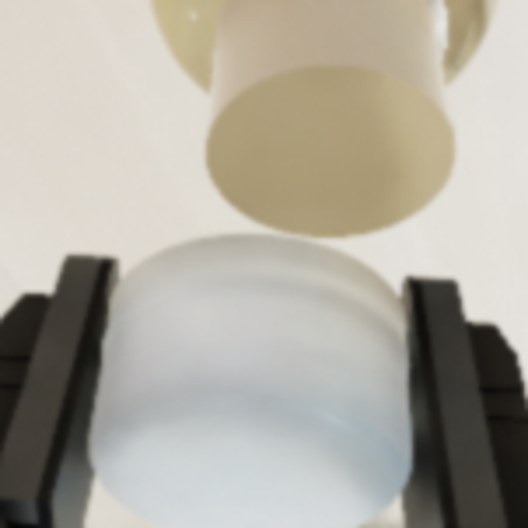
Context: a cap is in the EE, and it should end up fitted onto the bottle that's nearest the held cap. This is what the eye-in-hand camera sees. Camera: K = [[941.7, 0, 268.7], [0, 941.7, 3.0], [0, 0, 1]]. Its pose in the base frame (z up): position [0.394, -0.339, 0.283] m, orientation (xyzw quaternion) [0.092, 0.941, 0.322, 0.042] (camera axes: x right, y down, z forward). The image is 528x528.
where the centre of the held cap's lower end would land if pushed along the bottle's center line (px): (260, 229)

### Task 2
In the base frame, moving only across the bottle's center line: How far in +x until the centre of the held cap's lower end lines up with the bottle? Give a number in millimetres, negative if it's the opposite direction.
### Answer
-13
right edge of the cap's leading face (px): (407, 329)
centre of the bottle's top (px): (329, 158)
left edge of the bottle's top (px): (204, 158)
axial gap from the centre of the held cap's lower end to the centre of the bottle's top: 16 mm

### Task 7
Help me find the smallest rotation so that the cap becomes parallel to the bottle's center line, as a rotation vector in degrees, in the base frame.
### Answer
[0, -1, 0]
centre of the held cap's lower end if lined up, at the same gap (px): (333, 255)

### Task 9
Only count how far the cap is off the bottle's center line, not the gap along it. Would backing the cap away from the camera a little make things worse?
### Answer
Yes

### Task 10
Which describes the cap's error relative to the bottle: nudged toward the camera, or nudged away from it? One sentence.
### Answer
It's nudged away from the camera.
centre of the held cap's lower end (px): (256, 326)
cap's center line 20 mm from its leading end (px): (249, 473)
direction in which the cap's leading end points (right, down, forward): [0.03, -0.62, 0.78]
